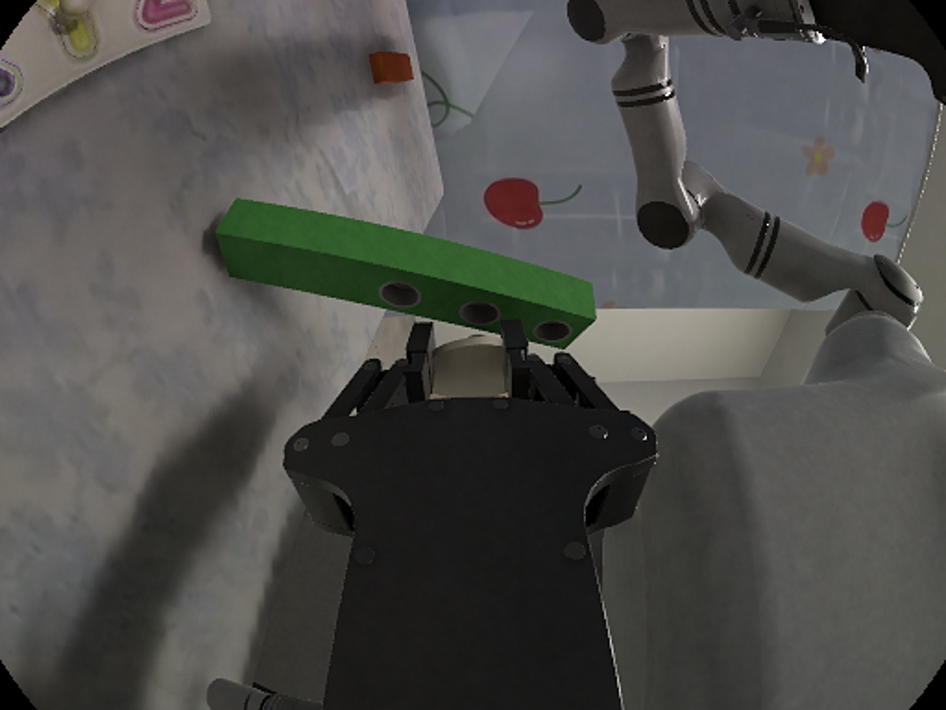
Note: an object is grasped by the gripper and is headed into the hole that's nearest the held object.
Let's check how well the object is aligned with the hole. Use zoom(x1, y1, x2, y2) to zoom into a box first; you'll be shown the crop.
zoom(390, 250, 580, 440)
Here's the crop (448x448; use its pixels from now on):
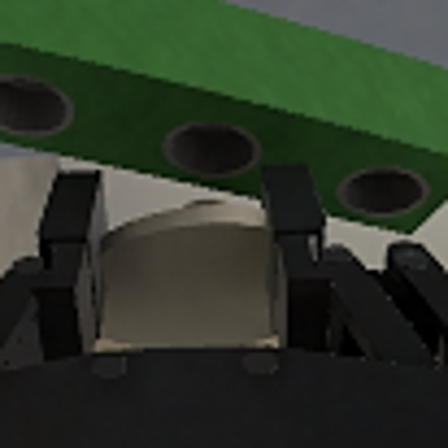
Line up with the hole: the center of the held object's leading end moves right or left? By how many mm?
Right, 0.2 mm
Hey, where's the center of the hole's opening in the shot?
[212, 150]
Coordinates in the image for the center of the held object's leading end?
[206, 208]
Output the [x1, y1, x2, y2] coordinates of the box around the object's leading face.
[175, 192, 238, 224]
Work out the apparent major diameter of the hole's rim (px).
85 px
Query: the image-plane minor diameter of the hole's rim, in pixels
48 px
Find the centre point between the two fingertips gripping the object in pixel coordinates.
[182, 223]
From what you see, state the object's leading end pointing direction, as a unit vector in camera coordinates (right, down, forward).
[-0.03, -0.88, 0.47]
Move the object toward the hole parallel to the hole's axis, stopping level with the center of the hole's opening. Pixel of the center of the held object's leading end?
[211, 150]
